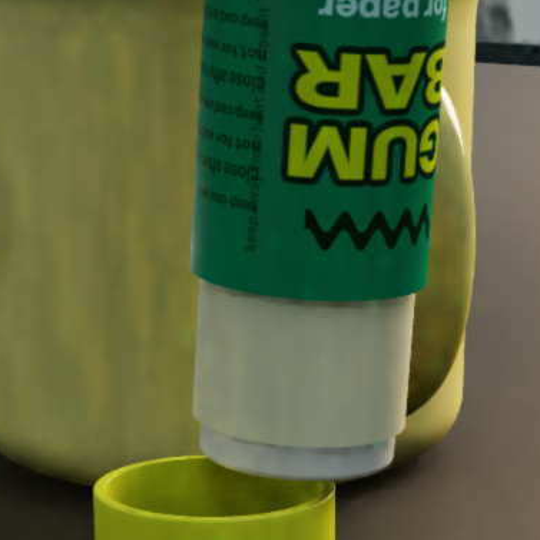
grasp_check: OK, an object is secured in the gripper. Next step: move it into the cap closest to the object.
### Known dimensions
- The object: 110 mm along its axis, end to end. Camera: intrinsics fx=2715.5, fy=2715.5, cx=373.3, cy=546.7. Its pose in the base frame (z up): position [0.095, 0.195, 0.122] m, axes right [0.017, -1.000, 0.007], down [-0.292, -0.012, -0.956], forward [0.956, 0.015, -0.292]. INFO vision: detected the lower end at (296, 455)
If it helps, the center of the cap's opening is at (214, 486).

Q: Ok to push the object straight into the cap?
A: Not yet. Swing the object's back end 3.7° left, pivoting on its lower end. Shift the object 10 mm left and 3 mm closer to the camera. Then slide it straight in.
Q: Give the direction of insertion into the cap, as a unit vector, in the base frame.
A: [0.00, 0.00, -1.00]
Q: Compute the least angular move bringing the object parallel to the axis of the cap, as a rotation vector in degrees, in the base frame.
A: [-4, 1, 0]
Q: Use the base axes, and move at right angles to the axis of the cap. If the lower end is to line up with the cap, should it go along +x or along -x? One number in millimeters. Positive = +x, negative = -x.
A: -4
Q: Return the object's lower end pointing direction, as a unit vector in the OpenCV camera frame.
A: [-0.07, 0.95, 0.31]
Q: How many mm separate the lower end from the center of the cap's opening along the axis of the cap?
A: 3 mm
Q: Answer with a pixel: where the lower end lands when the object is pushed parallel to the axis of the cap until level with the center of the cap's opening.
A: (296, 479)
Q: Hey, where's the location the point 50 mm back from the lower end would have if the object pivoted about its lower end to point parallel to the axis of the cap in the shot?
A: (295, 60)
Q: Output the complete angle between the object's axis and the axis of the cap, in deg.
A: 3.9°
